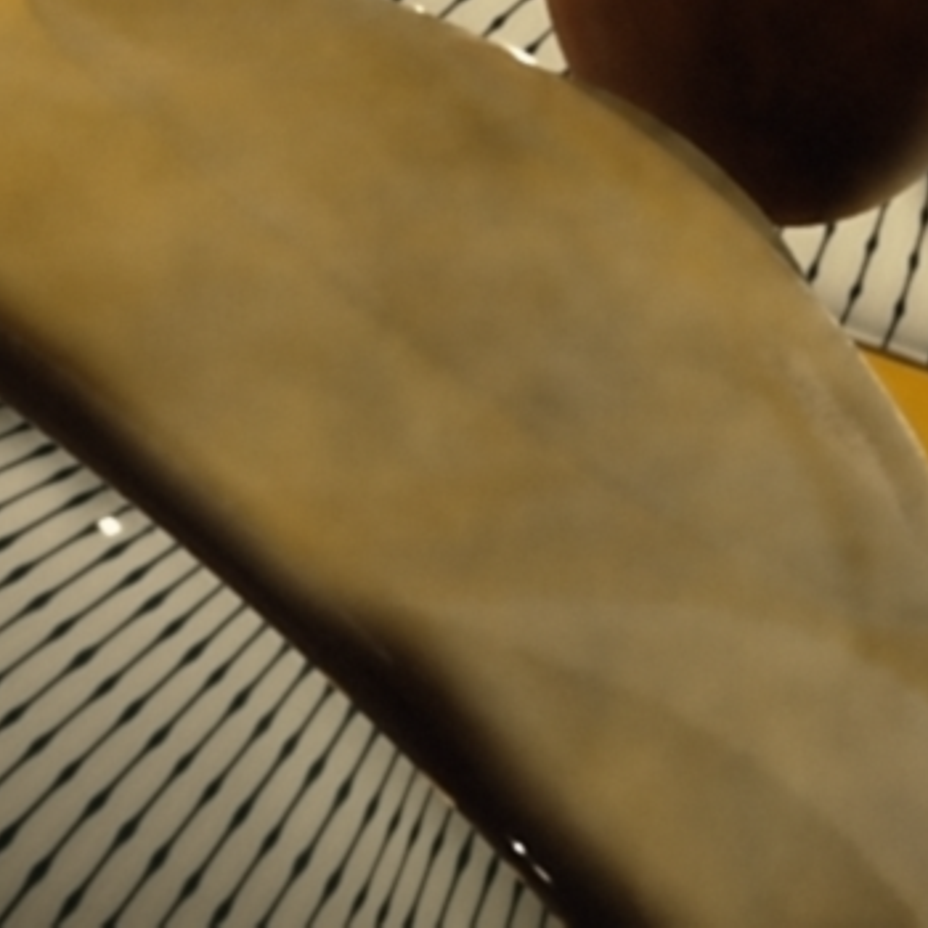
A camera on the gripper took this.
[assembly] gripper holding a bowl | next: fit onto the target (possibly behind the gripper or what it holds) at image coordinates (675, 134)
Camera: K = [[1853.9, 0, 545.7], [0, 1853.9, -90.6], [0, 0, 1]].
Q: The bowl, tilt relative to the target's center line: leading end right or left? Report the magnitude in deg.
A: right, 5°

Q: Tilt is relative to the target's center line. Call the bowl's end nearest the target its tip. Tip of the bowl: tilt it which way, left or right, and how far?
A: 5° to the left

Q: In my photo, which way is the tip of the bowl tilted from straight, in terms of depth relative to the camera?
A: Away from the camera

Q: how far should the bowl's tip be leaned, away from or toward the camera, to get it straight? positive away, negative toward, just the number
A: -16°

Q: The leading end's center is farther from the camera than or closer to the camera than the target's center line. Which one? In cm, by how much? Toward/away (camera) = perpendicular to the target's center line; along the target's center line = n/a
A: farther, 0.35 cm

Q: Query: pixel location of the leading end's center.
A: (572, 295)

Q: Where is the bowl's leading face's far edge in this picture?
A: (486, 437)

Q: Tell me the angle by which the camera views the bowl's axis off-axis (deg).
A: 51°

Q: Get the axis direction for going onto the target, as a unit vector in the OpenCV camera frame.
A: [0.47, -0.71, 0.53]

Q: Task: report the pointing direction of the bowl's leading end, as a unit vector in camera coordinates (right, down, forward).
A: [0.47, -0.49, 0.73]

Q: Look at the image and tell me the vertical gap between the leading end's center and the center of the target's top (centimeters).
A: 1.57 cm

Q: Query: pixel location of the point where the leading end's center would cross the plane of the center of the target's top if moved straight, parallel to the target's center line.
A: (656, 145)

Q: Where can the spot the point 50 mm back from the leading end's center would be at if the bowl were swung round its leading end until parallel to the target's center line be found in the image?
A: (232, 902)
